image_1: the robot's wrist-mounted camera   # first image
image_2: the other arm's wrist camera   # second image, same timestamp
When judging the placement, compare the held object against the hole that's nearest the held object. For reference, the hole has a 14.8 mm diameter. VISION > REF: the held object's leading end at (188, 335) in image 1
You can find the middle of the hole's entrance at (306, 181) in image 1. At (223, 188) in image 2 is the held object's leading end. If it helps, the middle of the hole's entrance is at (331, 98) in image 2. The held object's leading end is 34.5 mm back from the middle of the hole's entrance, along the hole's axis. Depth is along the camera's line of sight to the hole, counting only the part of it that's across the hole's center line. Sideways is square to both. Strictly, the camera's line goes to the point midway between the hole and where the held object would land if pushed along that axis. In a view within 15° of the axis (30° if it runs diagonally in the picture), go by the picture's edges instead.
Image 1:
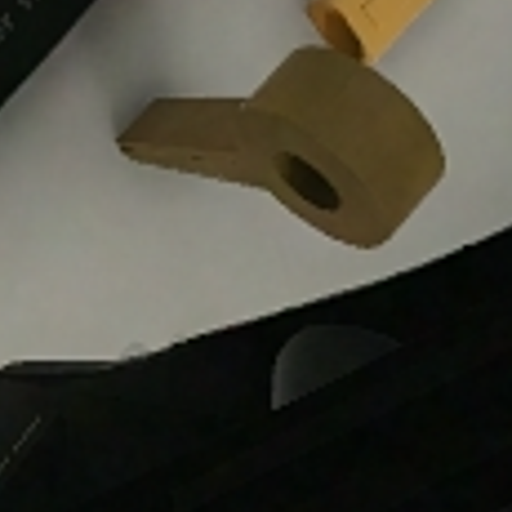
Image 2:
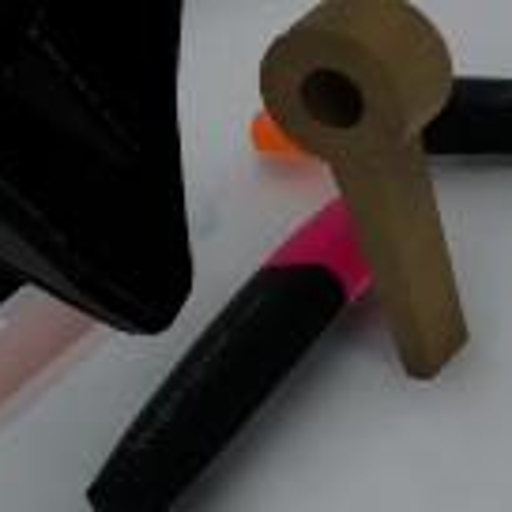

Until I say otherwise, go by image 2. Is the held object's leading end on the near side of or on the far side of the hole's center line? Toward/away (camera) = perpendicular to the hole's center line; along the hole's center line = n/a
Near side

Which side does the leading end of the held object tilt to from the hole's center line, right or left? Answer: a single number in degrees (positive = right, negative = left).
7
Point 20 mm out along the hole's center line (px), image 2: (268, 155)
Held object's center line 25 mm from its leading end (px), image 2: (126, 260)
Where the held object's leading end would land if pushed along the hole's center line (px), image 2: (333, 88)
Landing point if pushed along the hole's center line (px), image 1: (319, 188)
